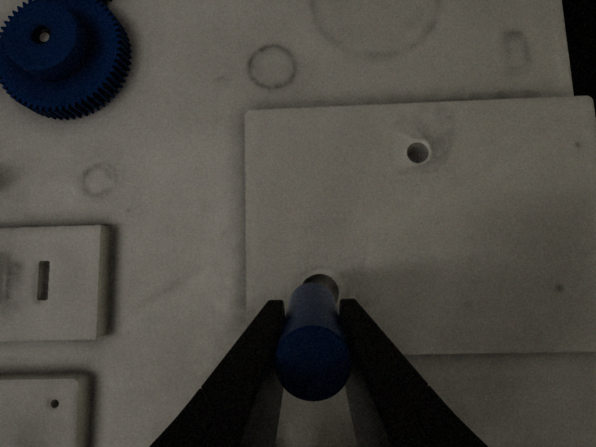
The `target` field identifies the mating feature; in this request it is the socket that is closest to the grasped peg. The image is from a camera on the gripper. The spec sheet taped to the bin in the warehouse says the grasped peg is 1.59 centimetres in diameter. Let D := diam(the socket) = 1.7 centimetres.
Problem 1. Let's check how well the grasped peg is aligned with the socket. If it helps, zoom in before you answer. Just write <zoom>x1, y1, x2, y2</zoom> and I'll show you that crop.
<zoom>250, 250, 380, 380</zoom>
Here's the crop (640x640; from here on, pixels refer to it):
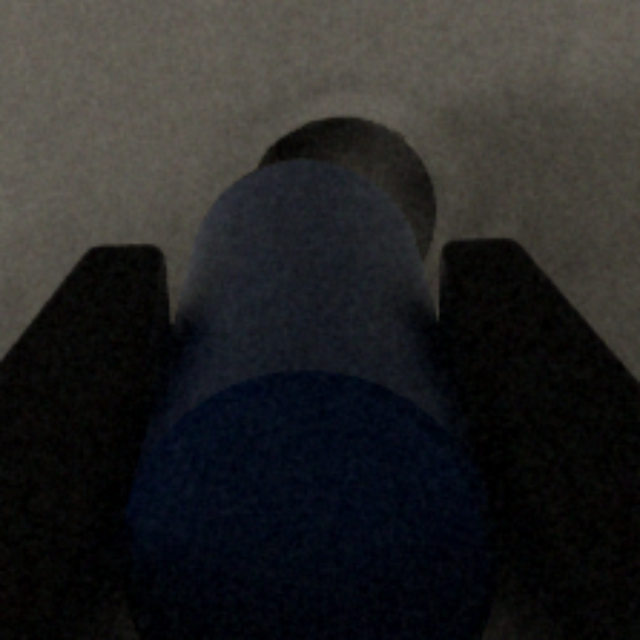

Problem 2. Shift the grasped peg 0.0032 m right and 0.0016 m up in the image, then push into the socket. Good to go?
No. Tilt the grasped peg's rear end 8° up in the image, pivoting on its leading end. Then make that move, and push it straight in.

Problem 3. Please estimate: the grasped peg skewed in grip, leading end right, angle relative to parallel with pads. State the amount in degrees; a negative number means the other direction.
0
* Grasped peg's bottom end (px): [305, 271]
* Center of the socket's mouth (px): [344, 221]
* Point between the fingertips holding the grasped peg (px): [279, 317]
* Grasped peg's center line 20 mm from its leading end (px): [306, 357]

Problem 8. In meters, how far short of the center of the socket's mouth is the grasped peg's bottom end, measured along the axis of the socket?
Can't tell exactly from nearly end-on: roughly 0.0180 to 0.0340 m. A look from the side would help.
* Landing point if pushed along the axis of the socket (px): [305, 241]
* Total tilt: 8°
